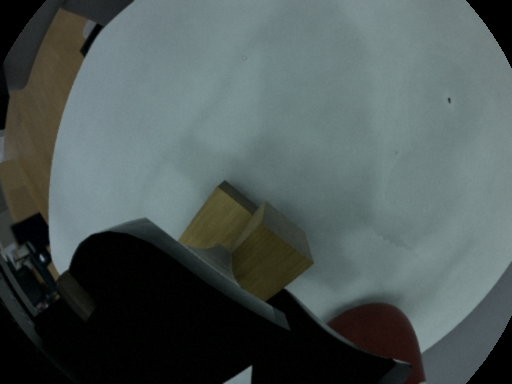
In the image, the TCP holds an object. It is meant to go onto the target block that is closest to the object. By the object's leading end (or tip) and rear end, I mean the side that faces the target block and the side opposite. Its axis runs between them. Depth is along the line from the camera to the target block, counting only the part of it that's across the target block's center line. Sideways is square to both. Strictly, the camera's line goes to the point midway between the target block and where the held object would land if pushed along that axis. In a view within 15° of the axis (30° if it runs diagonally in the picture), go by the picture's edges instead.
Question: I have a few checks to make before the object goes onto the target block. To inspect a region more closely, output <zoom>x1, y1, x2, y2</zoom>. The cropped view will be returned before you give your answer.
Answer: <zoom>130, 90, 420, 380</zoom>
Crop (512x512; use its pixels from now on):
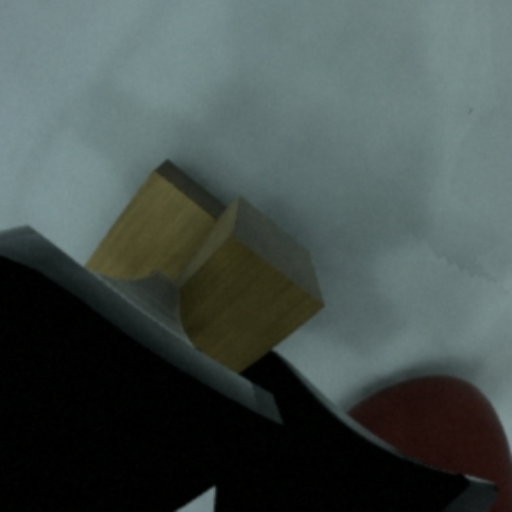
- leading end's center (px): (215, 286)
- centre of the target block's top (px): (139, 260)
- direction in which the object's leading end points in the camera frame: [0.10, -0.27, 0.96]
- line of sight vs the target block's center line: 36 deg
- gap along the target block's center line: 0.9 mm
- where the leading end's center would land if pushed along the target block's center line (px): (215, 285)
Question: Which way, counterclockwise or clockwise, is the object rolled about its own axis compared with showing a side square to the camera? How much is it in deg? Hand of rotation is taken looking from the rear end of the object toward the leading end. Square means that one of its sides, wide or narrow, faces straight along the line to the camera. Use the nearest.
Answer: 28 deg clockwise
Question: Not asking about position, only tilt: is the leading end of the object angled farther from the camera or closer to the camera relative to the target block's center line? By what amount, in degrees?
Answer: 1 deg farther
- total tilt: 1 deg
